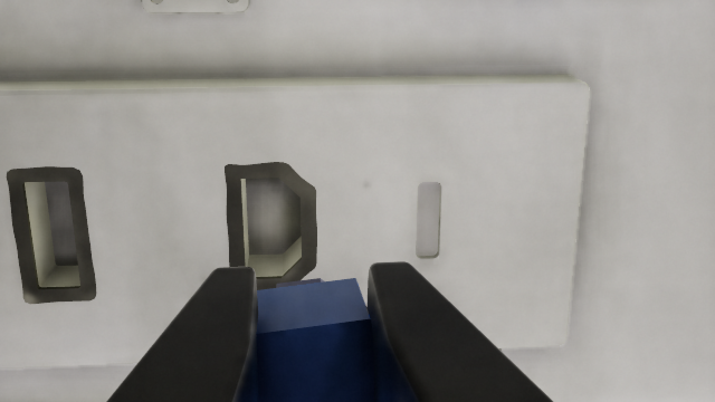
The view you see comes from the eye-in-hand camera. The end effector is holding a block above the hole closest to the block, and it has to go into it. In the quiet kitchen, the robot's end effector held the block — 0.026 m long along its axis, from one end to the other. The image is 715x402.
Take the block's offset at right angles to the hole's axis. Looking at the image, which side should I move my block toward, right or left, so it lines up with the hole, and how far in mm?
Left, 6 mm
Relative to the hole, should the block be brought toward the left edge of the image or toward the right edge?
It should be brought toward the left edge.
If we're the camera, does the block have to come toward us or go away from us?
toward us
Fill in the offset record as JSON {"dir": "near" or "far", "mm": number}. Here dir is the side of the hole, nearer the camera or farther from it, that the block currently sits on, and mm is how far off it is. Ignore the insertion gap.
{"dir": "far", "mm": 4}
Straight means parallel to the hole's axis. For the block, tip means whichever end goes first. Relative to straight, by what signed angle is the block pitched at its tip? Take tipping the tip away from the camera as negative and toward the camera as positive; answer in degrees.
-9°
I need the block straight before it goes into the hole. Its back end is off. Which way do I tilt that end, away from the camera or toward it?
Away from the camera.
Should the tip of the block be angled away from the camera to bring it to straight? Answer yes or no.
no
